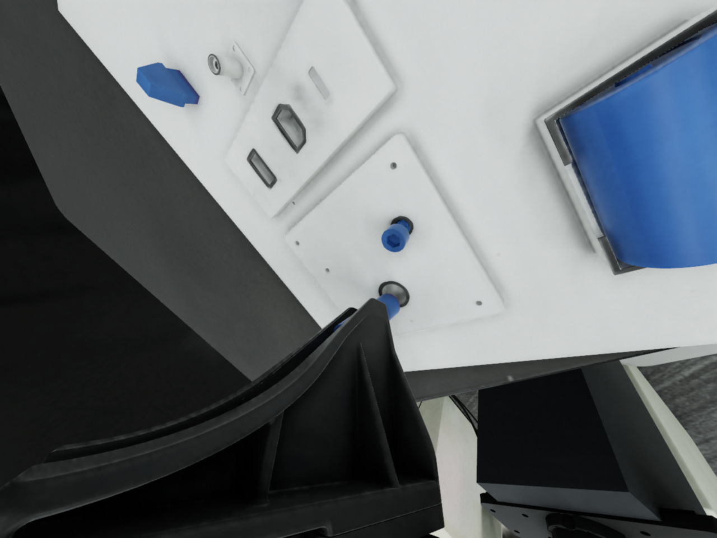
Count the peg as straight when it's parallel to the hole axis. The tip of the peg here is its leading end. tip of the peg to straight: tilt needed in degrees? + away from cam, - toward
-11°
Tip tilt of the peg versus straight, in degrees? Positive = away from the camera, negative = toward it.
+11°
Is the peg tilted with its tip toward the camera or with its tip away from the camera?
It's tilted 11° with its tip away from the camera.
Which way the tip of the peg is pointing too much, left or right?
It points too much to the right.
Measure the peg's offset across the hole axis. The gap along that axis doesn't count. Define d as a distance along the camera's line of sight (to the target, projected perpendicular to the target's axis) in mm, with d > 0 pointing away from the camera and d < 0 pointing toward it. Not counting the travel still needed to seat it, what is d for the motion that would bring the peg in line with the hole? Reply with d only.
-4.9
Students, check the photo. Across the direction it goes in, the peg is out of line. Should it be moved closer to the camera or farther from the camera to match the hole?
Closer
